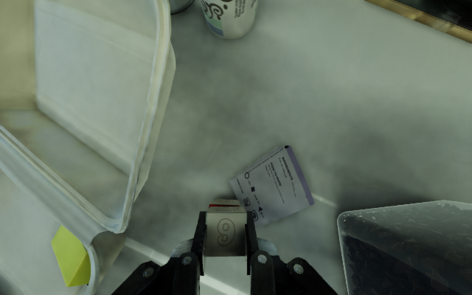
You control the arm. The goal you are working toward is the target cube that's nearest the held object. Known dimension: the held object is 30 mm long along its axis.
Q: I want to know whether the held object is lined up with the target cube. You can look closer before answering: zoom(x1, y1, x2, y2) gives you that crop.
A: zoom(180, 170, 280, 270)
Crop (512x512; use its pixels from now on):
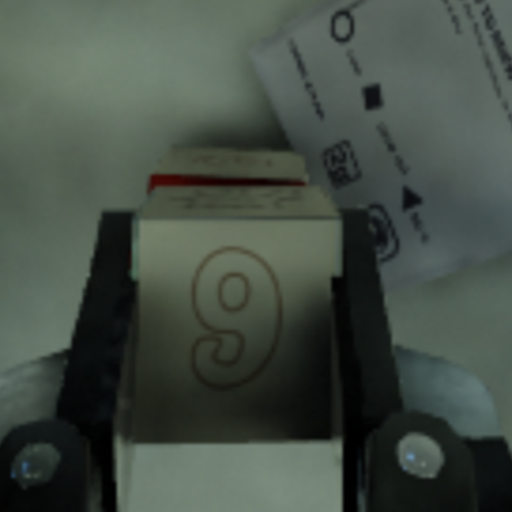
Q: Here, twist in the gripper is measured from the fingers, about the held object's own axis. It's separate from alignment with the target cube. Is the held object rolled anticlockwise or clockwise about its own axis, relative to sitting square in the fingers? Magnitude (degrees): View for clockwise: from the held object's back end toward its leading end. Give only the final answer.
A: 0 deg
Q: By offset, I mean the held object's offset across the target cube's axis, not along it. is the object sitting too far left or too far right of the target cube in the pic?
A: too far right
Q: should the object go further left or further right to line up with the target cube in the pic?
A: further left
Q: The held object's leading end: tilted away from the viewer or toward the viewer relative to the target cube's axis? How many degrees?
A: Away, 4 deg
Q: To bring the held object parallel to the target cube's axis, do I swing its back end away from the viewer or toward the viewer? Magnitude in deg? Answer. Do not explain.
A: Away, 4 deg
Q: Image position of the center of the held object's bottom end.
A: (238, 276)
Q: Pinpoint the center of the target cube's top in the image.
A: (224, 262)
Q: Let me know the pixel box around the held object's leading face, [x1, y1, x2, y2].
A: [149, 185, 325, 370]
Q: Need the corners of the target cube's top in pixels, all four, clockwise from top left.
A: (148, 173), (308, 179), (302, 353), (138, 347)
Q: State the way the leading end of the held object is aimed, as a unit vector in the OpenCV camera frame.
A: [-0.04, 0.19, 0.98]
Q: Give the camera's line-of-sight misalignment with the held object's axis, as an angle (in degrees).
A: 13 deg
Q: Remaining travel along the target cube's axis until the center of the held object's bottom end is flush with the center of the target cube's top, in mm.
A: 7 mm
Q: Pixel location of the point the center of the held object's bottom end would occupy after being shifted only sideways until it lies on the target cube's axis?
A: (222, 274)
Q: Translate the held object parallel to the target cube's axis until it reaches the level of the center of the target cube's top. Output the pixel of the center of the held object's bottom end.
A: (240, 264)
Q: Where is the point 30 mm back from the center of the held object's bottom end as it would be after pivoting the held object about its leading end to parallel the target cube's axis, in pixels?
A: (229, 344)
